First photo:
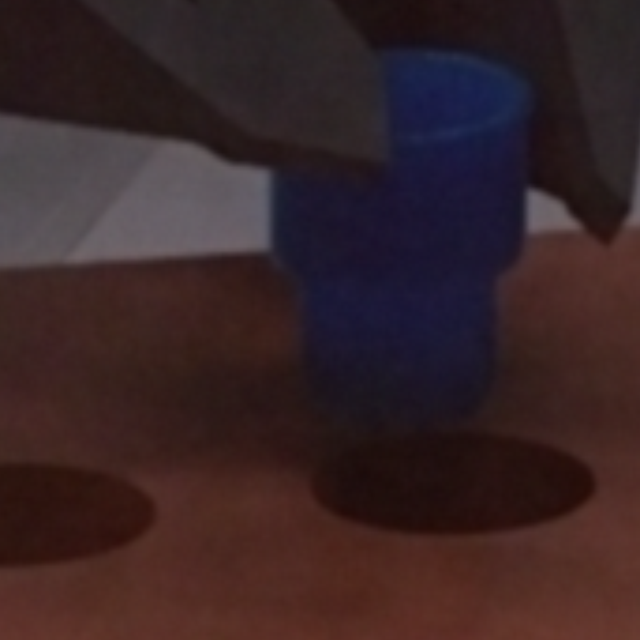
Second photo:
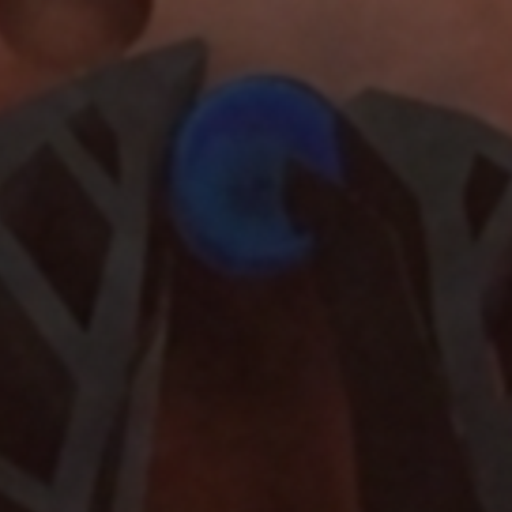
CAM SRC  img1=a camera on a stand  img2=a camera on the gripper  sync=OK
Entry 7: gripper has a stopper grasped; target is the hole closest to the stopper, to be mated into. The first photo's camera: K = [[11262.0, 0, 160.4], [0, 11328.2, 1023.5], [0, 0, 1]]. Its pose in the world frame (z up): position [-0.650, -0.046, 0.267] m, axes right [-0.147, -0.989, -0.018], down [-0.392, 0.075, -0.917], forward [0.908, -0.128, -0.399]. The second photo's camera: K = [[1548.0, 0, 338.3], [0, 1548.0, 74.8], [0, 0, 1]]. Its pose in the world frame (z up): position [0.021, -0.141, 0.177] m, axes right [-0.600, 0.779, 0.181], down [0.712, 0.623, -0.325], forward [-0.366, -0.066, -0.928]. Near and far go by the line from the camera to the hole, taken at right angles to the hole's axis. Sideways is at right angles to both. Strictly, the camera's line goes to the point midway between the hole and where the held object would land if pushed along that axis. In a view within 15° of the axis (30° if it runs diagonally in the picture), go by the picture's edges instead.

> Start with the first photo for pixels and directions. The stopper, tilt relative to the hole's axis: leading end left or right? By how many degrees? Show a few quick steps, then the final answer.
Leading end at [399, 403]
10 mm back along its center line: [397, 246]
If it were straight, that would be at [397, 246]
The difference has a component of 0.3 px right
At about 16.64 px/mm, that's 0.3 / 16.64 = 0.0 mm
Its back end leans asin(0.0 / 10) = 0° that way
Answer: 0°
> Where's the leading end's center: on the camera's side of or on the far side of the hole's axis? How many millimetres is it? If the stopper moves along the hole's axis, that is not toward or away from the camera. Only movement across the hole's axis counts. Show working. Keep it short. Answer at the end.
The first photo: leading end at [399, 403], hole at [452, 483]
The second photo: leading end at [238, 220], hole at [270, 154]
Let g be the gap along the axis, d the offset away from the first photo's camera, and s the offset to the right in the first photo
s ≈ -3.2 mm
In the first photo it looks 4.9 mm out along the axis: 0.93 g + 0.35 d = 4.9
In the second photo it looks -7.2 mm out along the axis: 0.31 g - 0.88 d + 0.36 s = -7.2
Solving: g = 2.4 mm, d = 7.7 mm
Answer: Far side, 7.7 mm
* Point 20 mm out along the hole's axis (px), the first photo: [450, 165]
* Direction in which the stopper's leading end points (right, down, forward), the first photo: [0.02, 0.91, 0.41]
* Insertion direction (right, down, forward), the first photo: [0.02, 0.92, 0.40]
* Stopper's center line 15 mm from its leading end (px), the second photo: [259, 179]
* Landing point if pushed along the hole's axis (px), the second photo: [235, 226]
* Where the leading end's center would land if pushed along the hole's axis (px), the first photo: [399, 438]
